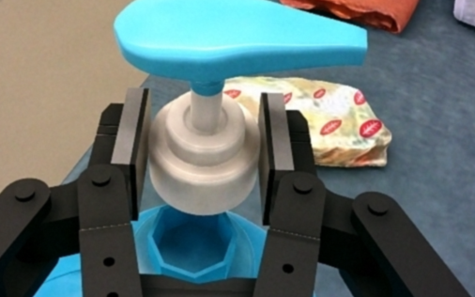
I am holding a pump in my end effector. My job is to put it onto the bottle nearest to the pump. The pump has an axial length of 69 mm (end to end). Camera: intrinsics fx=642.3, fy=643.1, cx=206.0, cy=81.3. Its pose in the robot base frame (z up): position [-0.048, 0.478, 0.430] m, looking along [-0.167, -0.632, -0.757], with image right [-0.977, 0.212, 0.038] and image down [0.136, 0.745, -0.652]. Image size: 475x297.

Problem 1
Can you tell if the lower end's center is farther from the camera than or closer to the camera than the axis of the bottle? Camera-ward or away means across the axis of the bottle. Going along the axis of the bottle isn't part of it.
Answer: Farther
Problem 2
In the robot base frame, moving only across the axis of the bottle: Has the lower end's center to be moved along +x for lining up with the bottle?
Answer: Yes
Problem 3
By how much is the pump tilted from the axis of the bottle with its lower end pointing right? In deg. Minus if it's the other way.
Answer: 0.6
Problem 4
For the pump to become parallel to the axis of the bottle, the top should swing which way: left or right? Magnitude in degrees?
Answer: Right, 0.6°
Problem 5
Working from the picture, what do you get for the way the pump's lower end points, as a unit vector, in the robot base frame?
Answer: [-0.01, 0.00, -1.00]
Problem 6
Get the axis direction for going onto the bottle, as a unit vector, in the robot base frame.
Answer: [0.00, 0.00, -1.00]
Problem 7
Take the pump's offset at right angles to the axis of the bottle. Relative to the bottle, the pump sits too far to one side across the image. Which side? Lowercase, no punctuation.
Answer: right
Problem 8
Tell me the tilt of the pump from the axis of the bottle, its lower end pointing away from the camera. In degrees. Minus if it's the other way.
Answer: 0.3
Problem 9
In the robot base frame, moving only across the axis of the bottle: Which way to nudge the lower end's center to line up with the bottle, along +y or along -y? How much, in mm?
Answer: +y, 14.9 mm
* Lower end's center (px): [203, 167]
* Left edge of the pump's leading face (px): [149, 164]
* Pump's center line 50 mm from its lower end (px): [207, 66]
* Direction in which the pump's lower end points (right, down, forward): [-0.03, 0.65, 0.76]
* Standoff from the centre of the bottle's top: 16.6 mm
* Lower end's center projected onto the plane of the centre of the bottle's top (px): [201, 193]
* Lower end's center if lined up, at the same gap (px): [193, 210]
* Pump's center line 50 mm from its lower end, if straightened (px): [209, 65]
